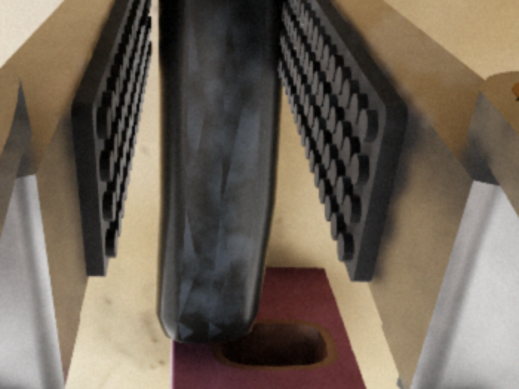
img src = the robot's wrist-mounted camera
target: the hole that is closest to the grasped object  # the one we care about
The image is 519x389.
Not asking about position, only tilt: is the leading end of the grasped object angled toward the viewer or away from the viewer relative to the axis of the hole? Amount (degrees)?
toward, 1°

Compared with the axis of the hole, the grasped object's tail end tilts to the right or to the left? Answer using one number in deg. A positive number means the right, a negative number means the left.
-1

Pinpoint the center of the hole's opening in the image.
(272, 343)

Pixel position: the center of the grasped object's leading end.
(204, 333)

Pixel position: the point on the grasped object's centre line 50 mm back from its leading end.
(211, 155)

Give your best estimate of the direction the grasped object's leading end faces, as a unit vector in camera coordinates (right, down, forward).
[0.00, 0.86, 0.51]

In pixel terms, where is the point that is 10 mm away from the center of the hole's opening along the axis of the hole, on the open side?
(276, 313)

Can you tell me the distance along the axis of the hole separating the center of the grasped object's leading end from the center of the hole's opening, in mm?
1.6 mm

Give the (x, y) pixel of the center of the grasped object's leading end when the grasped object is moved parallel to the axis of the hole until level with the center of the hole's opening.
(204, 337)

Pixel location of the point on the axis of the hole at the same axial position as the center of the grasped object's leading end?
(273, 339)

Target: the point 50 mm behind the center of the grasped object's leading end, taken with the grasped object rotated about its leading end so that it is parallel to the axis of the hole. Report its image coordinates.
(215, 157)
